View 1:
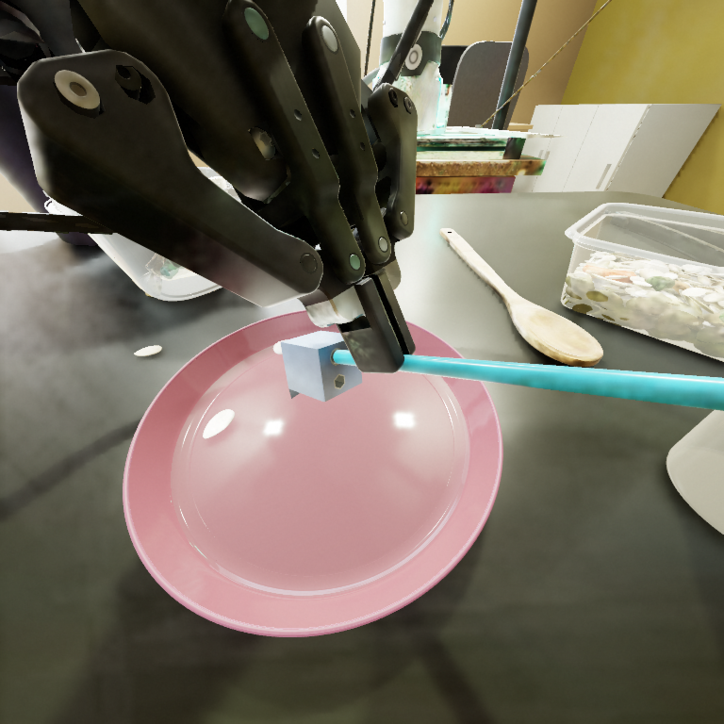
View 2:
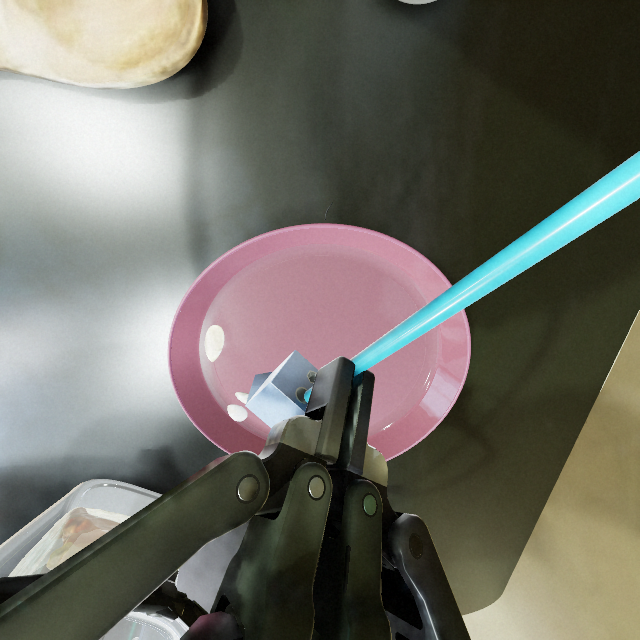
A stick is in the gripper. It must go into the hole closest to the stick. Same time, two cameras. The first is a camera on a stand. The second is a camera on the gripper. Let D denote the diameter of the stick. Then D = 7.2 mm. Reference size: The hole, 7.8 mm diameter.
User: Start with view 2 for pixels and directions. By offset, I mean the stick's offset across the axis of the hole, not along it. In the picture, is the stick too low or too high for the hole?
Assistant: It's too low in the picture.

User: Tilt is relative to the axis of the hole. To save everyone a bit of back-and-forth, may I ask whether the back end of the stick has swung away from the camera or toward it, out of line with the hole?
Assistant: Toward

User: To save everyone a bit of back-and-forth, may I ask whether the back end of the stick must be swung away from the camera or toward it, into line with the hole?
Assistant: Away

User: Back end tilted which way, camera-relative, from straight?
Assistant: Toward the camera.
